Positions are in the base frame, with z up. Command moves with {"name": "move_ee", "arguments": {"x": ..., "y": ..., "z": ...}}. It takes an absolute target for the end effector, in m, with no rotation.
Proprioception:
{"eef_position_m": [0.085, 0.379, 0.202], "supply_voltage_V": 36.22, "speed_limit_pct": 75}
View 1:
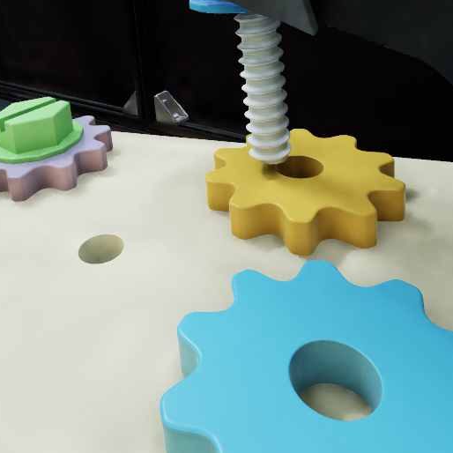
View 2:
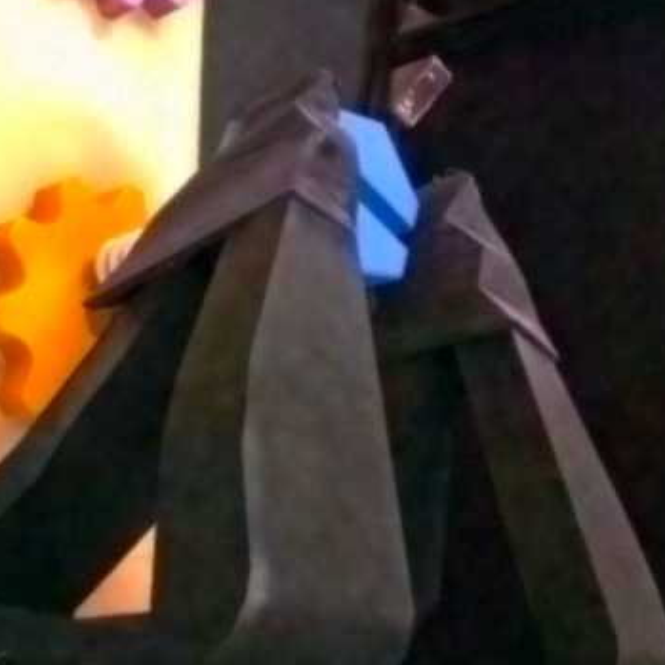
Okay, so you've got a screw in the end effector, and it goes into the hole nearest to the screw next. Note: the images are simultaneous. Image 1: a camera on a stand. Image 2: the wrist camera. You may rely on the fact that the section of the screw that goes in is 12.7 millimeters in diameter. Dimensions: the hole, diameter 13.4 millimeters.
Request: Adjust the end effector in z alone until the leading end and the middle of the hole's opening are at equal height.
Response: {"name": "move_ee", "arguments": {"x": 0.085, "y": 0.379, "z": 0.198}}
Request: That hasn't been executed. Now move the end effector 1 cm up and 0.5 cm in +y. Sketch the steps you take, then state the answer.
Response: Now at [0.085, 0.379, 0.202]
Move by [0.000, 0.005, 0.010]
x: 0.085 + 0.000 = 0.085
y: 0.379 + 0.005 = 0.384
z: 0.202 + 0.010 = 0.212
So: {"name": "move_ee", "arguments": {"x": 0.085, "y": 0.384, "z": 0.212}}
